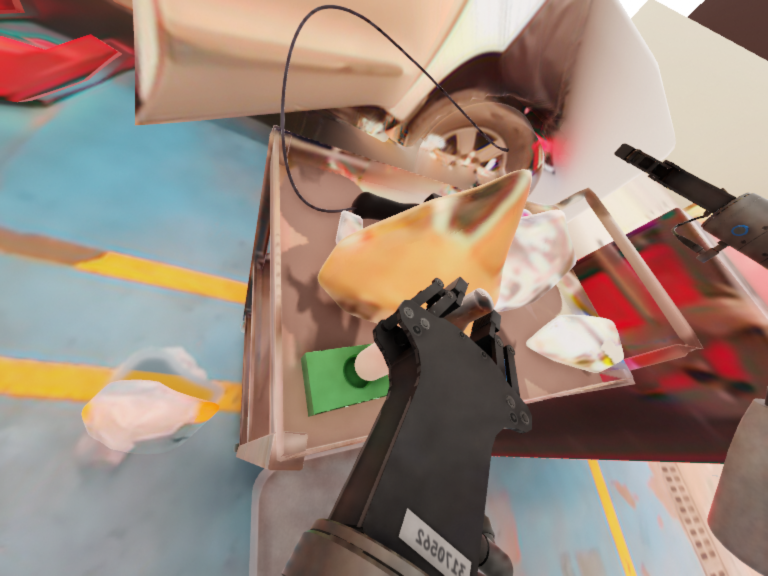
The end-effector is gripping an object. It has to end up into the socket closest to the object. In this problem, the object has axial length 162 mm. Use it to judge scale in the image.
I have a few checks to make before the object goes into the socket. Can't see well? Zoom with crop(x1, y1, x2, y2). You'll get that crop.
crop(320, 310, 420, 410)
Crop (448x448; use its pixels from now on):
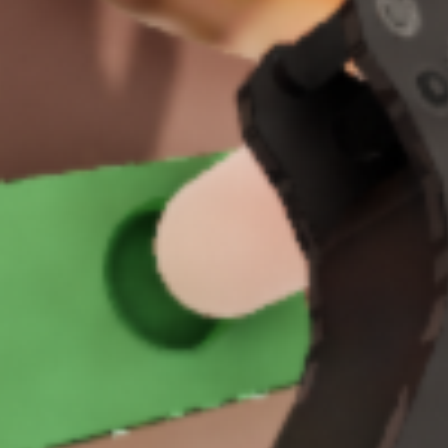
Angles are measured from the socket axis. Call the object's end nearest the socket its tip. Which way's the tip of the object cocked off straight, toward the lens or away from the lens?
Toward
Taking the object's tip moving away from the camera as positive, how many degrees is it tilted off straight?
-5°
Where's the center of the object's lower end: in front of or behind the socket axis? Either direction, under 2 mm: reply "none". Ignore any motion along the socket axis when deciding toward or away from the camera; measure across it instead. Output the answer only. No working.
Behind
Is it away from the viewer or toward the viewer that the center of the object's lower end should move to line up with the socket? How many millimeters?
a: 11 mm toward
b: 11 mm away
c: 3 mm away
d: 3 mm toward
a
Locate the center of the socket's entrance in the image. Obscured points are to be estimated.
[178, 270]
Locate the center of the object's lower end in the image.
[215, 249]
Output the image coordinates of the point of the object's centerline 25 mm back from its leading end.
[268, 220]
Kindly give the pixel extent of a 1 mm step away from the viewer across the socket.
3.9
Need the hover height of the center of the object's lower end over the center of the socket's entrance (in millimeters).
1 mm
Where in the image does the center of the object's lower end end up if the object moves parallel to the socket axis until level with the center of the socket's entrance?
[213, 250]
